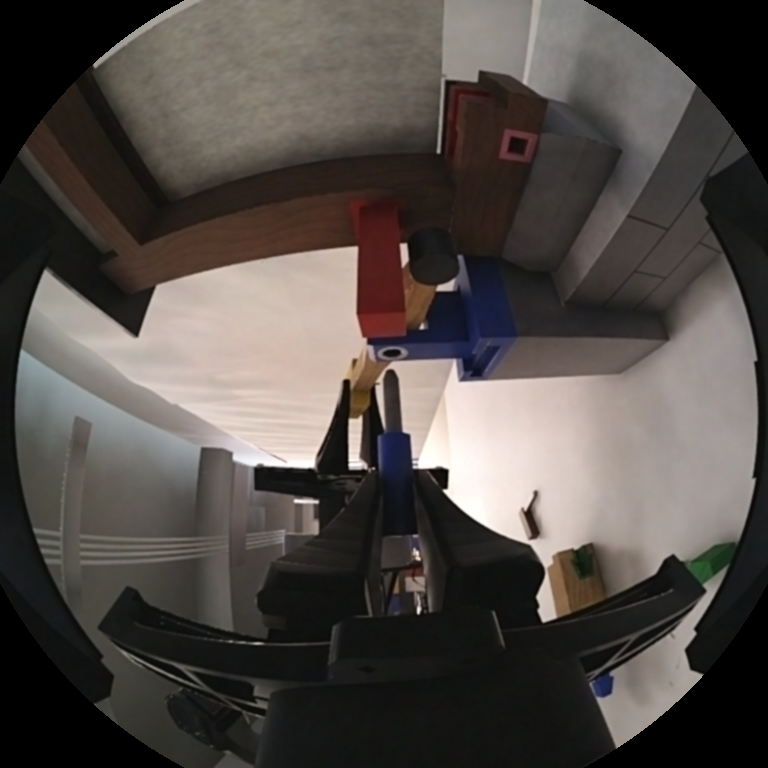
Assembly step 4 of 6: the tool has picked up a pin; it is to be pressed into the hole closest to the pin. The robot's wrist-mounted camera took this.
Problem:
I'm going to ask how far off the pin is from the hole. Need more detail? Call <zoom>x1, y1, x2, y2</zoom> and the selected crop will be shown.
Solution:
<zoom>310, 340, 420, 450</zoom>
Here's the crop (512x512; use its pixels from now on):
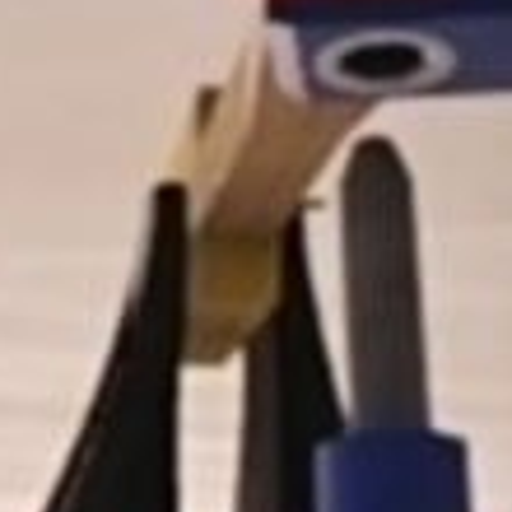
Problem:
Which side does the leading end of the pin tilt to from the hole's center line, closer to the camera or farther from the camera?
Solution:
Farther
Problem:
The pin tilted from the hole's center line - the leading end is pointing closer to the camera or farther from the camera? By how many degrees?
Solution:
Farther, 11°
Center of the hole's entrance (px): [384, 63]
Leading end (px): [373, 143]
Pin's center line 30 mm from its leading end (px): [389, 410]
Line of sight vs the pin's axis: 57°
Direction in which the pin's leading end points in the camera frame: [-0.04, -0.86, 0.50]
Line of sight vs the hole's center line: 65°
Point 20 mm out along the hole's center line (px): [395, 243]
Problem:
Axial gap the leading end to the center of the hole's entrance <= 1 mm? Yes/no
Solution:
No
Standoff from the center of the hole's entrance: 8.0 mm
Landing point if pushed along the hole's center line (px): [369, 74]
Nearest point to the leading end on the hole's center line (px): [389, 133]
